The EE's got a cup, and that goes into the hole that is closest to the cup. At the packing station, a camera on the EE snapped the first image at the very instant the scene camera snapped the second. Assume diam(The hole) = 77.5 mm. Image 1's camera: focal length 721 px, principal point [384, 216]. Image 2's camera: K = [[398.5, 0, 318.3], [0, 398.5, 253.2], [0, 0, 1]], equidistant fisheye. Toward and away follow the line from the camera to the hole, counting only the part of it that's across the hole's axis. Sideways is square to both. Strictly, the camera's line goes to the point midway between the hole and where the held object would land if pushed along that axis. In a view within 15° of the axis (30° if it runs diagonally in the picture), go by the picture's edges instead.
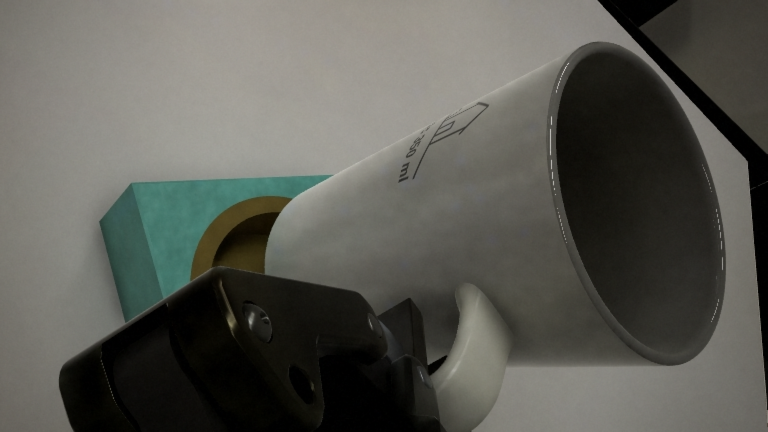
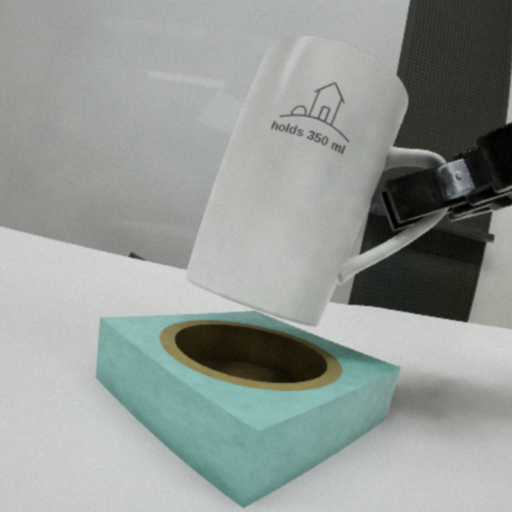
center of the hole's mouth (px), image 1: [299, 300]
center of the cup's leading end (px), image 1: [341, 275]
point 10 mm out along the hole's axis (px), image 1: [313, 291]
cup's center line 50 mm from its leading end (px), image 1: [434, 251]
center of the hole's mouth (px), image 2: [251, 349]
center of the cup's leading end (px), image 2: [251, 303]
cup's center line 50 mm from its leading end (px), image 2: [285, 209]
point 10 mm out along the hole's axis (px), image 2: [255, 330]
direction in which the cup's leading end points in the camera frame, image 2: [-0.33, 0.94, -0.11]
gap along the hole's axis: 22.9 mm
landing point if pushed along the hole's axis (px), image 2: [243, 346]
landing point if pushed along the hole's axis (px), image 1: [309, 295]
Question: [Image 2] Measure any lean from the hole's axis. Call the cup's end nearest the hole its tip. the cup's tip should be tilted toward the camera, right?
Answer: no
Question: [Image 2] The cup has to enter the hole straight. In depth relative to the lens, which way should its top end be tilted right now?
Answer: Toward the lens
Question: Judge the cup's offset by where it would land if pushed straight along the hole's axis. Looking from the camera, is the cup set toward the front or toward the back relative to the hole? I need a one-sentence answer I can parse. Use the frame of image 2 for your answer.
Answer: It is set toward the back.
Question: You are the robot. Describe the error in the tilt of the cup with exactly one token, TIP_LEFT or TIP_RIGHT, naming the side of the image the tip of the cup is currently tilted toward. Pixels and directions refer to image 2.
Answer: TIP_LEFT
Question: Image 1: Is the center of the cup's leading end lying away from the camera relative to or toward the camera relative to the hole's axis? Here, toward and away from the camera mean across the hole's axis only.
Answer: away
